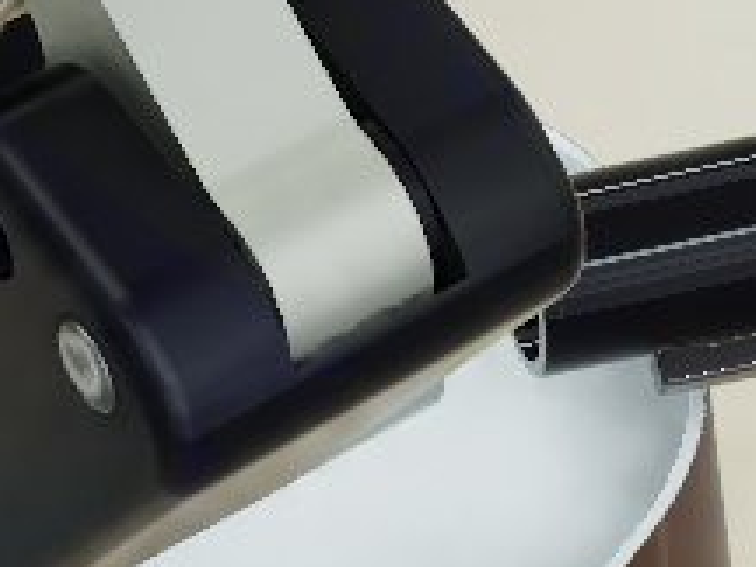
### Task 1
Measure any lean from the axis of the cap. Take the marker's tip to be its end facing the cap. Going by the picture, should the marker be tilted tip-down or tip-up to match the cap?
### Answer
tip-down
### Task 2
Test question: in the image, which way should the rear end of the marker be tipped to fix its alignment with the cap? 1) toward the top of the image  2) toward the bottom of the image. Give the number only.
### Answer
1
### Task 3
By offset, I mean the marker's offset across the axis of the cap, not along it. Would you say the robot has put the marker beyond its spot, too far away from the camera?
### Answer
No
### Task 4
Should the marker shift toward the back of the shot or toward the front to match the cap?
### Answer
Toward the back
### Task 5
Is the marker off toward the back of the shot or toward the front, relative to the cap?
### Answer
Toward the front
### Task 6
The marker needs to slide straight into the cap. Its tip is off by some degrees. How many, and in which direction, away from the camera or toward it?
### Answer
11.0 degrees, away from the camera.
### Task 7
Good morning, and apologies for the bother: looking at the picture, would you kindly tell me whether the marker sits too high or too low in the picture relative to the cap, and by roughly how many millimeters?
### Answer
Too low, by 2.1 mm
